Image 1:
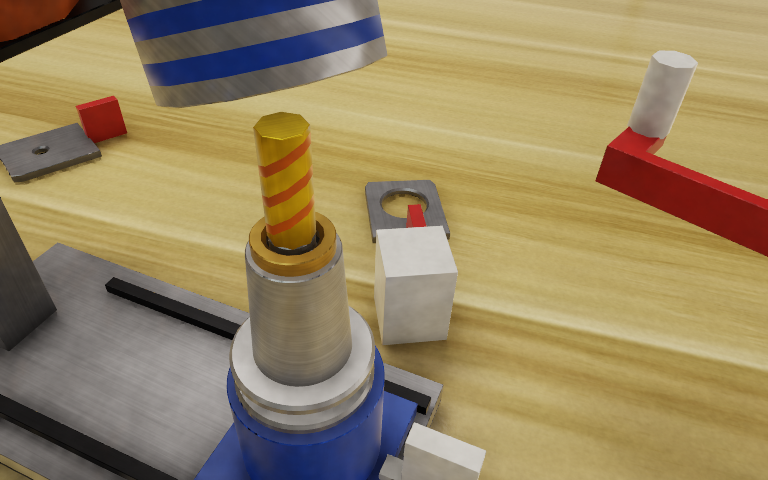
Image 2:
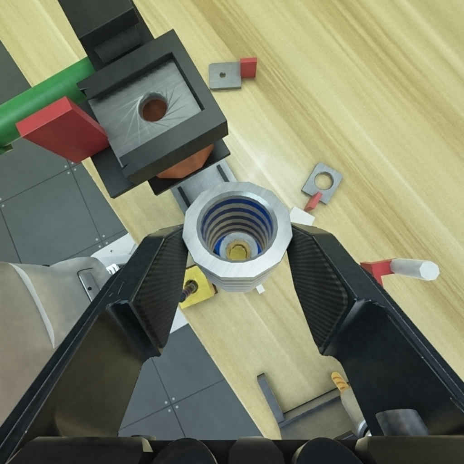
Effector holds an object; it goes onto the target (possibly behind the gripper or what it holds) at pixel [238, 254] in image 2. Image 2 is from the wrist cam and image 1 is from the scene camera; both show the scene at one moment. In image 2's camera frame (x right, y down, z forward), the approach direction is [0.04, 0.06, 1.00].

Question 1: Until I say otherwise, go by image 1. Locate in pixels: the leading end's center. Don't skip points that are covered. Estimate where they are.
x=274, y=77
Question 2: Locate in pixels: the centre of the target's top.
x=282, y=124
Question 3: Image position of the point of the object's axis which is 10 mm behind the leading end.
x=261, y=26
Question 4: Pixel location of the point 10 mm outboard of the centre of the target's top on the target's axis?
x=278, y=82
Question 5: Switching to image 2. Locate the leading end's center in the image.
x=237, y=255
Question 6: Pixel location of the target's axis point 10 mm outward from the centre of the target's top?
x=237, y=255
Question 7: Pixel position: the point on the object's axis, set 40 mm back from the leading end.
x=236, y=227
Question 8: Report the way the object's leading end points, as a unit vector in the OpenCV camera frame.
[0.03, 0.43, 0.90]
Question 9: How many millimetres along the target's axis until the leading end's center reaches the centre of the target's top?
11 mm
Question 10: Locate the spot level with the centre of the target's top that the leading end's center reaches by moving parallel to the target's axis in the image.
x=237, y=254
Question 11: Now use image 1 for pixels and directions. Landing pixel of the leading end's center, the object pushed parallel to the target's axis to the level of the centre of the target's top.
x=279, y=124
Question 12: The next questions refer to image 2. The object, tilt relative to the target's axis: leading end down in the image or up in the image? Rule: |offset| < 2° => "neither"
Down
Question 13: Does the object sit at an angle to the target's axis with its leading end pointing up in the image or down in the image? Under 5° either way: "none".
Down
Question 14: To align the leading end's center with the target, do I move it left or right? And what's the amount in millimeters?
0 mm
